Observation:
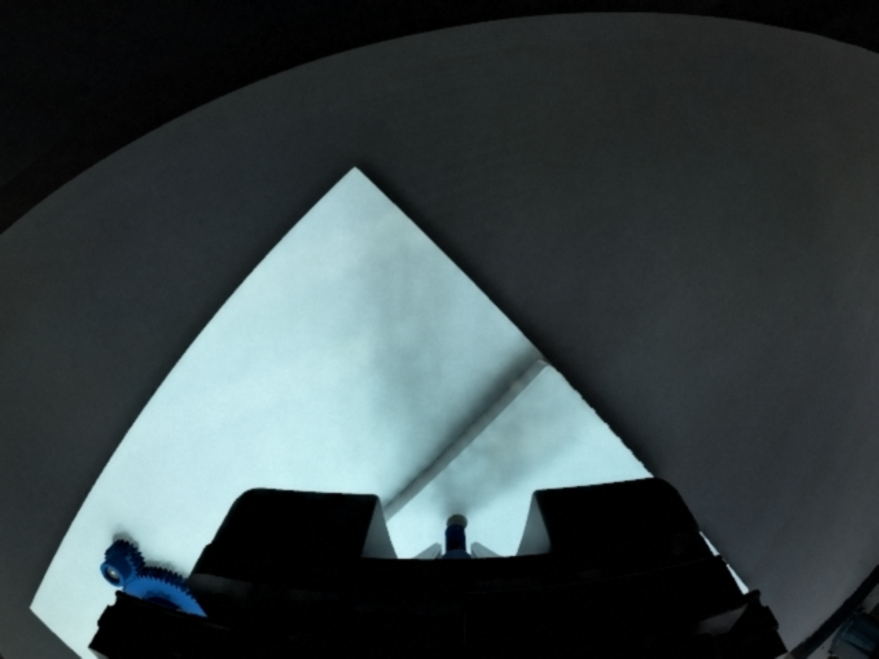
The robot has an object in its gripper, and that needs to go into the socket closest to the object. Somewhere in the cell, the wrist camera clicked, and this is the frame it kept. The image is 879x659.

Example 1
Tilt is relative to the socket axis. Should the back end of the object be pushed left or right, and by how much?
Right, 8°

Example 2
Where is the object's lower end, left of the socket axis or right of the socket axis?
Left

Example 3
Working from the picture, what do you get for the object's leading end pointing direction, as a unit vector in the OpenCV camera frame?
[0.01, -0.16, 0.99]

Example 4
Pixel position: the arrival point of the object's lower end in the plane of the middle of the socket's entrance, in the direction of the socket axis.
(453, 527)

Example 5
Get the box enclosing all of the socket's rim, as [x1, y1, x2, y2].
[446, 514, 467, 532]

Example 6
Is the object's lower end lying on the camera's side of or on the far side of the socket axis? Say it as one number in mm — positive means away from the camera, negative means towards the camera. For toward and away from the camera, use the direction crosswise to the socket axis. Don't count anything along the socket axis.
1

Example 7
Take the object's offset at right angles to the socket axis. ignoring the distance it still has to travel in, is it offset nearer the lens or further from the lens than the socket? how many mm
further from the lens, 1 mm

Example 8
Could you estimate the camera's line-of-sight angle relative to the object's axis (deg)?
36

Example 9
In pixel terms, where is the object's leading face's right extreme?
(464, 529)

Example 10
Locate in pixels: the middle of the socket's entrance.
(457, 523)

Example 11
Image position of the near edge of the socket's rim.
(454, 515)

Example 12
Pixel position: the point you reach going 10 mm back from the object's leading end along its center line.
(455, 545)

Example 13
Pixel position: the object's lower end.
(455, 531)
